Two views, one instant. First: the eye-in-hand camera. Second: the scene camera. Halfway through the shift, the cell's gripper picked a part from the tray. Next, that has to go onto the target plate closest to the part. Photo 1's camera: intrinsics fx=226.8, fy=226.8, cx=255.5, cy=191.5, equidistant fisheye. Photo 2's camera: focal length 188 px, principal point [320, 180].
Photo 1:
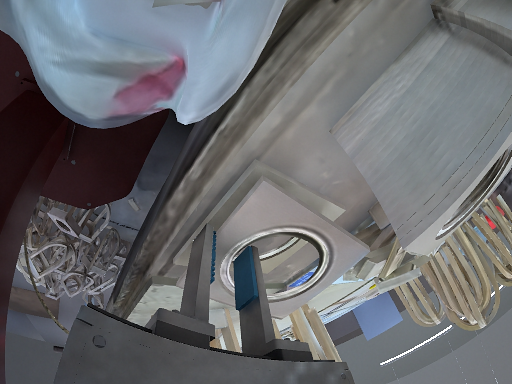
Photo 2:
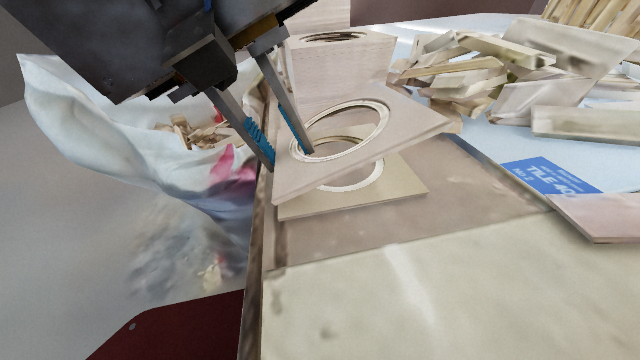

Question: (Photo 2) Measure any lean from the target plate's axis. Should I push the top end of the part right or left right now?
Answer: Right
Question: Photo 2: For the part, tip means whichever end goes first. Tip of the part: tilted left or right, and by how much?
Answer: Right by 20°
